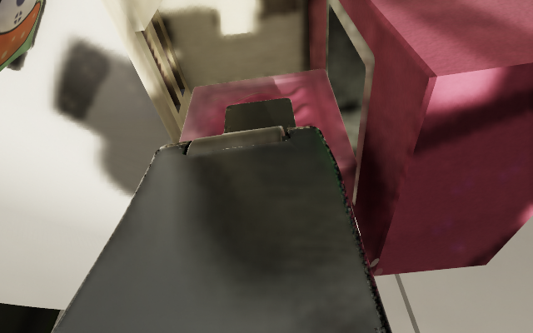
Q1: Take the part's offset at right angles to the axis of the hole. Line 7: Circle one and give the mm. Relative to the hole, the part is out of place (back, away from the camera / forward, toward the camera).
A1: Forward, toward the camera, 11 mm
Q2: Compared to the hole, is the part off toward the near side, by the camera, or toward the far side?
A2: Toward the near side, 11 mm.
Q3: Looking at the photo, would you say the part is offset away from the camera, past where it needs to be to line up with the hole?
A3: No
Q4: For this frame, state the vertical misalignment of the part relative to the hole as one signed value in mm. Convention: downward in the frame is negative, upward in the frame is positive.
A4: -26 mm
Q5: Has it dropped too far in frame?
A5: Yes
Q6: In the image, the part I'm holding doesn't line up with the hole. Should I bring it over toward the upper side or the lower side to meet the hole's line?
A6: upper
